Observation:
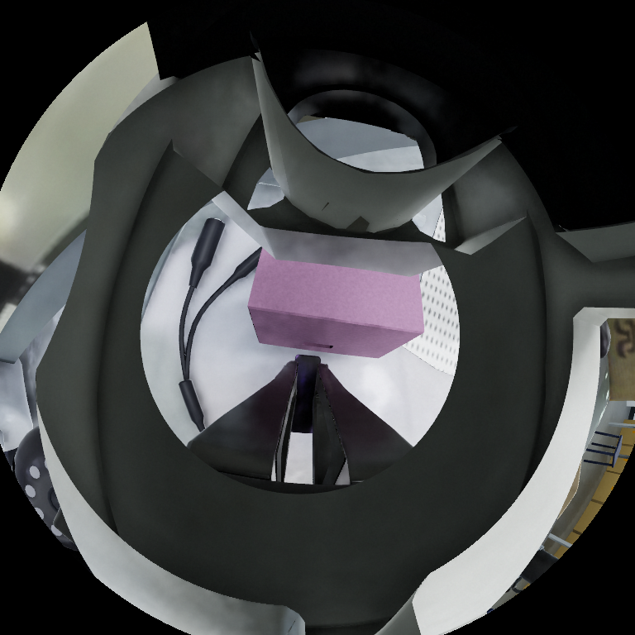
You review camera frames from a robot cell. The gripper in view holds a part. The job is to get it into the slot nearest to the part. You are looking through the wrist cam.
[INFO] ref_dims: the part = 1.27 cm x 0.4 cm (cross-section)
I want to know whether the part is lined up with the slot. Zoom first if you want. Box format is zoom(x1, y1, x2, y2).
zoom(260, 310, 390, 440)
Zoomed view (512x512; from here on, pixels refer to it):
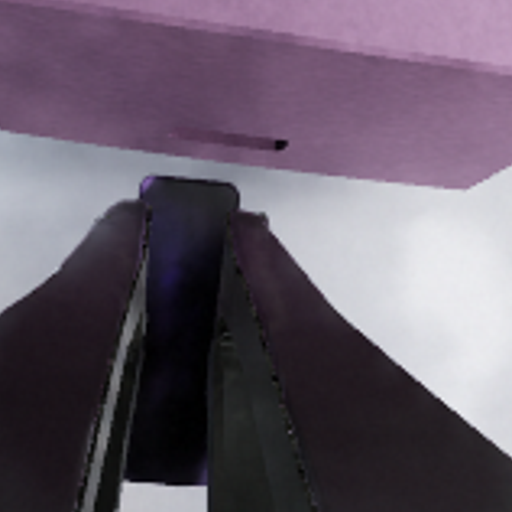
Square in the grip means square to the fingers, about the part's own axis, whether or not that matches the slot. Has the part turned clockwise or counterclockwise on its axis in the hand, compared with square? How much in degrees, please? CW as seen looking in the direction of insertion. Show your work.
Across its leading end, its midline runs from (140, 173) to (240, 183)
Square in the fingers, that would run from (141, 173) to (240, 183)
So it's rolled about 1° clockwise
Final answer: Clockwise, 1 degree
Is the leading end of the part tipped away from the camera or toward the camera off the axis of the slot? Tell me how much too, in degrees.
Toward, 9 degrees
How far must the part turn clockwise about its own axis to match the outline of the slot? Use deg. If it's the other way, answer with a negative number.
+3
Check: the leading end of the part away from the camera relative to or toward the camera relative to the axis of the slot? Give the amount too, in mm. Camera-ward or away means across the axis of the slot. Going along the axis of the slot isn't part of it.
Away, 2.8 mm
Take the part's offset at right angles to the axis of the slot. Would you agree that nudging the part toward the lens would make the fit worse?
No
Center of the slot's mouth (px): (229, 139)
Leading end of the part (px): (190, 178)
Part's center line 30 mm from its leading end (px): (168, 415)
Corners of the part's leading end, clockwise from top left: (140, 172), (241, 182), (238, 184), (141, 174)
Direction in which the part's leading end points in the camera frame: [0.09, -0.97, 0.22]
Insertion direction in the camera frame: [0.10, -0.92, 0.38]
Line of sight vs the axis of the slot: 74 degrees
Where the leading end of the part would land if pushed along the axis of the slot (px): (194, 141)
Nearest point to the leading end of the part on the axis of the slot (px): (225, 177)
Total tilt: 9 degrees
